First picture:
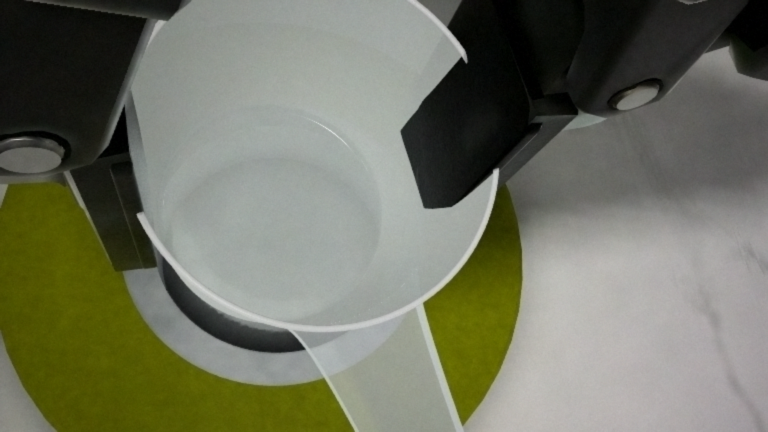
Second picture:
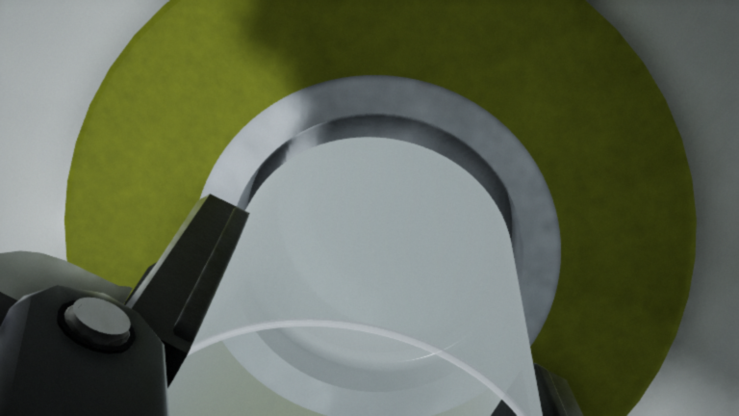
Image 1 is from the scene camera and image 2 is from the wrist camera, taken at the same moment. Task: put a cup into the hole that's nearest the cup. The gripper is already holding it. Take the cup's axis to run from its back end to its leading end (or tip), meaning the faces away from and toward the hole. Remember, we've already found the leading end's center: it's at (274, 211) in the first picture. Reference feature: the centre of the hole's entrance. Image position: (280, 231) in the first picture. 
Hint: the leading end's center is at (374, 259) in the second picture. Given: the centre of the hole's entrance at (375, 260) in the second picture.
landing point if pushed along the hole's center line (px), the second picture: (376, 247)
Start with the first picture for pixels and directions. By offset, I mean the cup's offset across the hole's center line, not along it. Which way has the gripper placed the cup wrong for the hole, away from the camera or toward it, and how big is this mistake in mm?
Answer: Away from the camera, 1.7 mm.
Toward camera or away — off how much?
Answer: 1.7 mm away from the camera.
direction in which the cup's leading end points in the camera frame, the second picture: [0.10, -0.47, 0.87]
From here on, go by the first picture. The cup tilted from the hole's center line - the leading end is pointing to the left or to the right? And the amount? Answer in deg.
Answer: left, 6 deg
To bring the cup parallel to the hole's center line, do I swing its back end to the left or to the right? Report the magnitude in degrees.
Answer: left, 6 deg
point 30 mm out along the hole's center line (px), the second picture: (366, 339)
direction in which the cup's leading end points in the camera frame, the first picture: [-0.29, 0.18, 0.94]
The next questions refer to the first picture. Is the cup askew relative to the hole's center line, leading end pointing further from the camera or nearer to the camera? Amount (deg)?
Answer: further, 11 deg
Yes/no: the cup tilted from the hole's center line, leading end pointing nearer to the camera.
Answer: no
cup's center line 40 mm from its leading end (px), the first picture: (312, 155)
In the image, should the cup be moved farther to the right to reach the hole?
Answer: Yes
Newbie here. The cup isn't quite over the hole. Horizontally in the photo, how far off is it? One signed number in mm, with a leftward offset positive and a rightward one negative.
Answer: +1.5 mm
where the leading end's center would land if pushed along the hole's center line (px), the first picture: (273, 222)
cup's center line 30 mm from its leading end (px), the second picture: (352, 385)
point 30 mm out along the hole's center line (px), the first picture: (289, 164)
